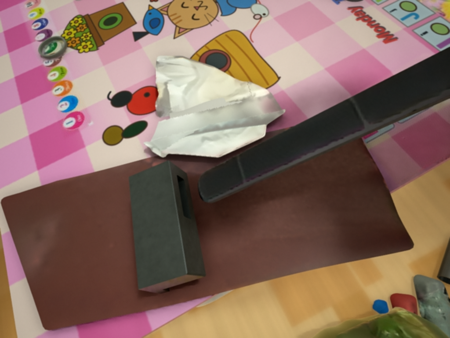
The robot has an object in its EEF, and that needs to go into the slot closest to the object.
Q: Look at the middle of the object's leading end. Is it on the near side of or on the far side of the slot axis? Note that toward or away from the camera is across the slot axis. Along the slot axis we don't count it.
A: far side

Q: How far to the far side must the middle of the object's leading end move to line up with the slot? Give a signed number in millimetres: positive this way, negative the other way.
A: -16.6

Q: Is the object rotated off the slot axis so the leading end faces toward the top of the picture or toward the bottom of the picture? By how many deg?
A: down, 4°

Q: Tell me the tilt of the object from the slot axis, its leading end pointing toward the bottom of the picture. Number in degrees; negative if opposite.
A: +4

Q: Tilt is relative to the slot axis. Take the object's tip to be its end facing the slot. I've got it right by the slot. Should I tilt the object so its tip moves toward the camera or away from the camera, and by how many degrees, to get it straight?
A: Tip toward the camera, 15°

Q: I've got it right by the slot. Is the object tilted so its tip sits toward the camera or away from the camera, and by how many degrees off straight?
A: Tip away from the camera, 15°
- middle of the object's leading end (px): (199, 191)
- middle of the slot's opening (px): (183, 196)
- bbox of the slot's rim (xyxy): [176, 174, 191, 219]
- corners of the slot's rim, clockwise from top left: (176, 174), (184, 179), (191, 219), (183, 216)
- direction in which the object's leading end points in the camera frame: [-0.79, 0.39, 0.47]
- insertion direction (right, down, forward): [-0.91, 0.35, 0.23]
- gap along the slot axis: 4.0 mm
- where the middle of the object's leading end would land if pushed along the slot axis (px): (194, 193)
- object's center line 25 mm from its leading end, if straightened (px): (237, 176)
